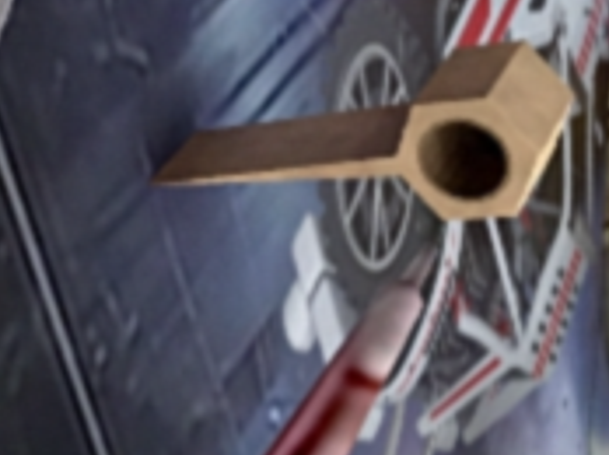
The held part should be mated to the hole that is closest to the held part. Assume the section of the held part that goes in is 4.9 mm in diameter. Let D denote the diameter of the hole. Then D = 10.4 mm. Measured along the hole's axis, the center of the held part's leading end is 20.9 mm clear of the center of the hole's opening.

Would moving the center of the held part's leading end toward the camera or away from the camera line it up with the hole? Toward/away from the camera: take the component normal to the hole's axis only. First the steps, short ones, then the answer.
Leading end at (432,246), hole at (464,161)
Gap along the axis ≈ 20.9 mm
Pushed straight in, it lands at (487,158)
Its miss has a component of 14.1 px toward the camera
Scale that way ≈ 7.06 px/mm
Offset = 14.1 / 7.06 = 2.0 mm
So: away
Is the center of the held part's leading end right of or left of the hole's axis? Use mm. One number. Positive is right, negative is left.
+2.2
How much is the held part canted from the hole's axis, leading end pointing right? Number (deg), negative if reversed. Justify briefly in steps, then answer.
Leading end at (432,246)
30 mm back along its center line: (340,402)
If it were straight, that would be at (335,401)
The difference has a component of 4.4 px right
At about 10.36 px/mm, that's 4.4 / 10.36 = 0.4 mm
Its tail end leans asin(0.4 / 30) = 1° that way, so its leading end points left
So: -1
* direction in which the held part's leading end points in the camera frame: [0.45, -0.52, 0.73]
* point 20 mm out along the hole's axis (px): (410,244)
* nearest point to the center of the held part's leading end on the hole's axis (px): (407,248)
